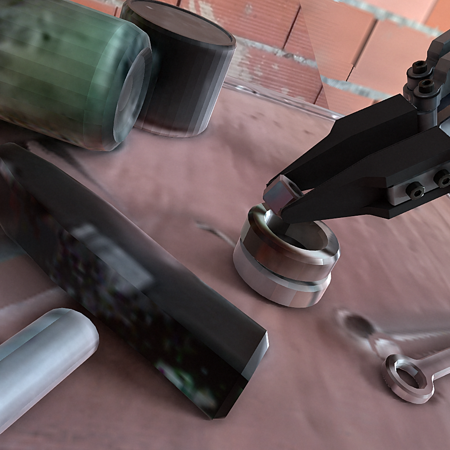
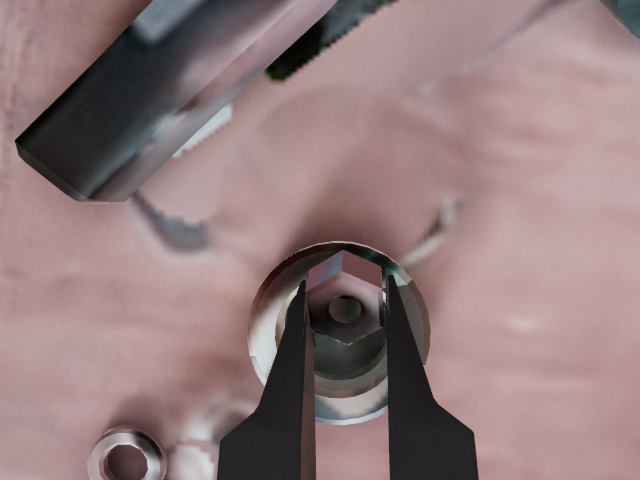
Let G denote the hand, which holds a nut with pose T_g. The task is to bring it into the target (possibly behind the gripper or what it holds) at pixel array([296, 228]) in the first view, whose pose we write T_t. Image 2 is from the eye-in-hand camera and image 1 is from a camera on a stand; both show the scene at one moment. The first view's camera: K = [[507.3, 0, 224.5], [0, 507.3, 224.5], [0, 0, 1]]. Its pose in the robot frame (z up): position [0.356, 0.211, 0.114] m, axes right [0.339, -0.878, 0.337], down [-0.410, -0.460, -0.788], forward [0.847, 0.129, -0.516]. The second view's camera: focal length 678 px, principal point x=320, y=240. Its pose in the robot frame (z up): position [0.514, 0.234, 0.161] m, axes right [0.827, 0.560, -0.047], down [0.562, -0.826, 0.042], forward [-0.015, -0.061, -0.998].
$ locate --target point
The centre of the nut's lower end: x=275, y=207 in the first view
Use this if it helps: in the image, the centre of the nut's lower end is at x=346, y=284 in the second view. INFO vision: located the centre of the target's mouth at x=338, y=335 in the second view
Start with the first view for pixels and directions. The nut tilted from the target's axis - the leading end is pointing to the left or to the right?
Left
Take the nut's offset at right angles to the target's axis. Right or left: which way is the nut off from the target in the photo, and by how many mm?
Left, 10.4 mm
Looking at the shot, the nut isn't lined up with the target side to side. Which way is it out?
Left
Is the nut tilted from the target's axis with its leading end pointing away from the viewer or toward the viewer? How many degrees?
Toward, 12.2°
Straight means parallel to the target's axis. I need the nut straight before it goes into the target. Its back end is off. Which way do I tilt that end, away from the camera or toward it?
Toward the camera.
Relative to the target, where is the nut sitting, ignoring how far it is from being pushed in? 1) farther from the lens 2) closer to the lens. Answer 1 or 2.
2
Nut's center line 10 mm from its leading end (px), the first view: x=295, y=189
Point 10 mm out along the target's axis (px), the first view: x=307, y=207
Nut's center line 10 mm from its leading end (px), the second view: x=344, y=311
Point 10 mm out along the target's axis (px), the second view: x=337, y=345
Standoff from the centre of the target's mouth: 6.4 mm
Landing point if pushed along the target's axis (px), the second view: x=346, y=280
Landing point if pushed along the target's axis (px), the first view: x=268, y=221
